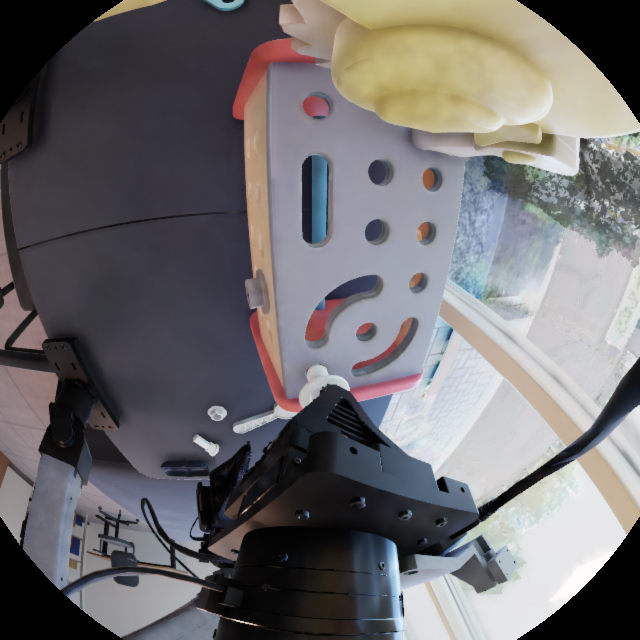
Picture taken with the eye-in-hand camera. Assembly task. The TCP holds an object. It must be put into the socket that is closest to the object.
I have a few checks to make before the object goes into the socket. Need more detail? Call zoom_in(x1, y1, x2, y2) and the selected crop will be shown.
zoom_in(260, 330, 360, 430)
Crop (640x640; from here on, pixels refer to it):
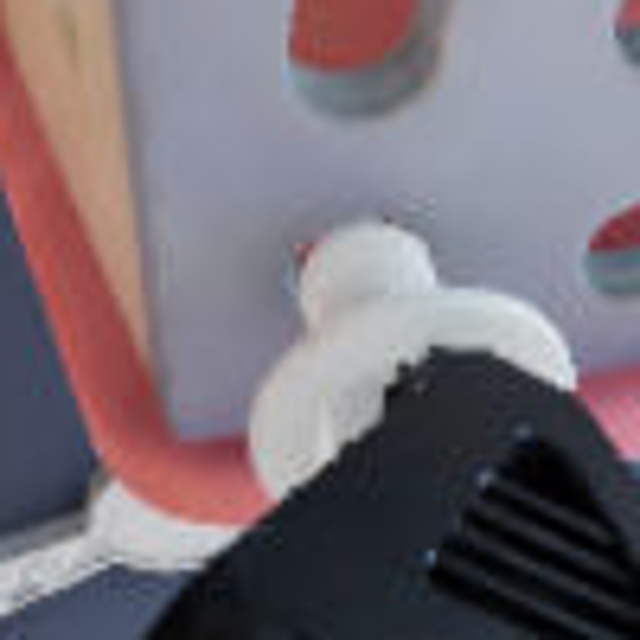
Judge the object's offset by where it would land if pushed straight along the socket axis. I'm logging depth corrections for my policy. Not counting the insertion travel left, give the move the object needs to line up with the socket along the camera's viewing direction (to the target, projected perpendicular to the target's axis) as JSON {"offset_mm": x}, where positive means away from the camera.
{"offset_mm": 1.8}
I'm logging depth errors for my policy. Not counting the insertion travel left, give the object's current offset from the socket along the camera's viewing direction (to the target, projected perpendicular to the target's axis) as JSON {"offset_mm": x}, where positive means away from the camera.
{"offset_mm": -1.8}
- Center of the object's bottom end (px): (358, 263)
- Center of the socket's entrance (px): (358, 271)
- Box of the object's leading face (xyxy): [299, 218, 416, 307]
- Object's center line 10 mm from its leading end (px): (379, 323)
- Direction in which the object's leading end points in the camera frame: [-0.24, -0.51, 0.83]
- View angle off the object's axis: 44°
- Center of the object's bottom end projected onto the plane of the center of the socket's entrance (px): (357, 260)
